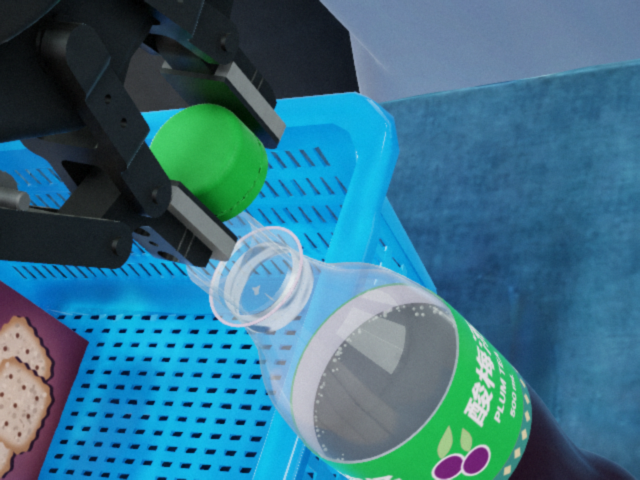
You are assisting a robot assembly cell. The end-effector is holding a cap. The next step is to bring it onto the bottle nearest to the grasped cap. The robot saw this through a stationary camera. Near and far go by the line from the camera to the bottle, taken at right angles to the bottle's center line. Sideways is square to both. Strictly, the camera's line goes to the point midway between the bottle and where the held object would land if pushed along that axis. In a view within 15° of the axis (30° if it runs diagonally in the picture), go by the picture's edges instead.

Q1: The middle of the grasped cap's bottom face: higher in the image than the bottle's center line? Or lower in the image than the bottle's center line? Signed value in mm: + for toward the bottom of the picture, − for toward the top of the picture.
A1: -15.1

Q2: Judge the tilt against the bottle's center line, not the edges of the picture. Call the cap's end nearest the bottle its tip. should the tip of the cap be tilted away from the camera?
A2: no

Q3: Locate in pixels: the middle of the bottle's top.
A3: (221, 247)

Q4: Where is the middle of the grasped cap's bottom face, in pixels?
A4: (219, 176)

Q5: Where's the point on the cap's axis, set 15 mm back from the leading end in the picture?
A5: (194, 151)

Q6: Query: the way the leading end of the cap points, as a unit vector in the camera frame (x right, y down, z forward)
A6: [0.42, 0.44, 0.79]

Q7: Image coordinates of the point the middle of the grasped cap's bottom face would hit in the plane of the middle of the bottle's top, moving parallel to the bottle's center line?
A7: (243, 197)

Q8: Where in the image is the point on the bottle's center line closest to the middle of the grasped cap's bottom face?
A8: (196, 228)

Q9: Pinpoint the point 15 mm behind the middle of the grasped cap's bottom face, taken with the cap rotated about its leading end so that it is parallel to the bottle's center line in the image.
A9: (187, 149)
